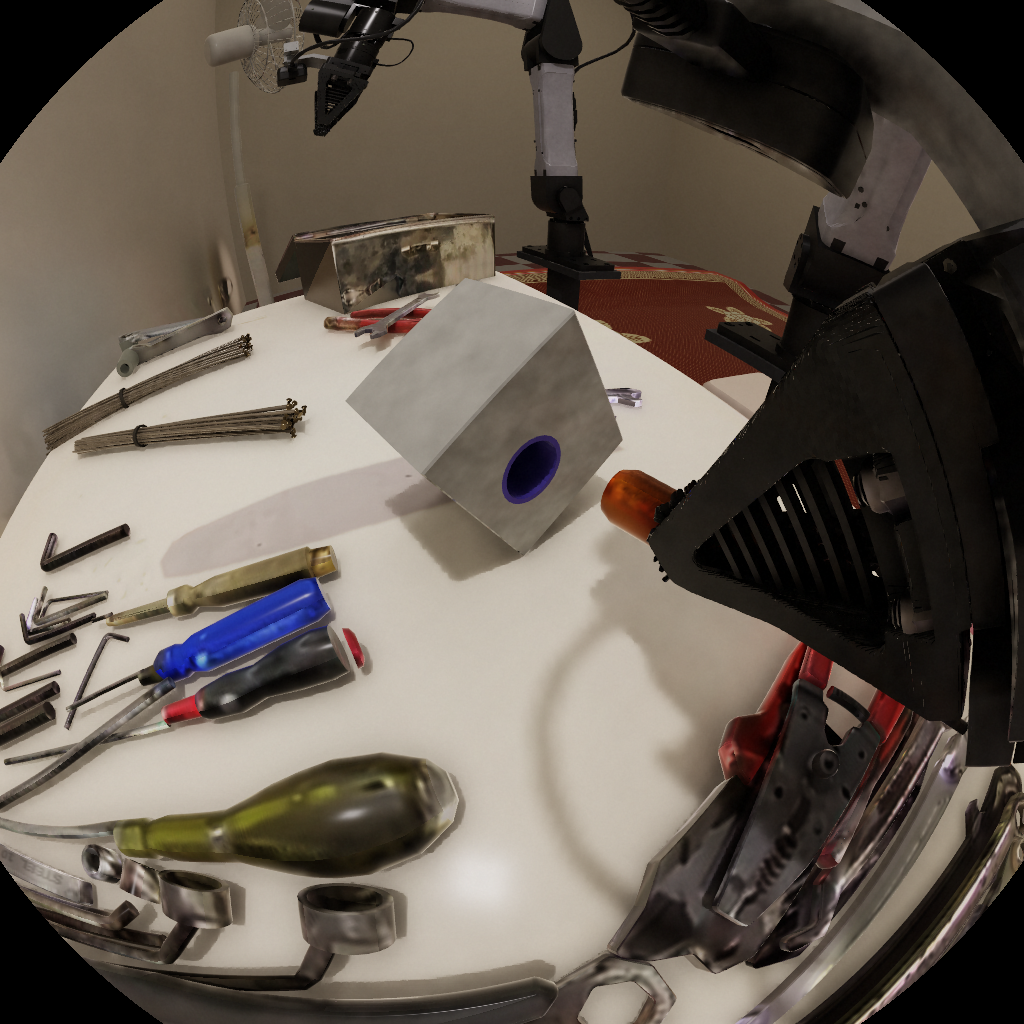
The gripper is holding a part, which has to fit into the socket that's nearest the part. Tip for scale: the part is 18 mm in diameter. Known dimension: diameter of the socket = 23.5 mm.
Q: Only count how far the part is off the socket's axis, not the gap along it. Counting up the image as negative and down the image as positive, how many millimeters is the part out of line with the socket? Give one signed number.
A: -10 mm

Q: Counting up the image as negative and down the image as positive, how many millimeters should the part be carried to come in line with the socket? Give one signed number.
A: +10 mm

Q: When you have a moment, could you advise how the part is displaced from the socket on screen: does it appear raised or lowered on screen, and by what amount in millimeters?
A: Raised, 10 mm

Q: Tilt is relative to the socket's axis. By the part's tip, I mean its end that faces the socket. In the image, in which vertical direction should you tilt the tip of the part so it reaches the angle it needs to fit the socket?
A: Up

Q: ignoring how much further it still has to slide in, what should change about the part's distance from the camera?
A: make it farther

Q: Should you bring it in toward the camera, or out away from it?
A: Out away from it
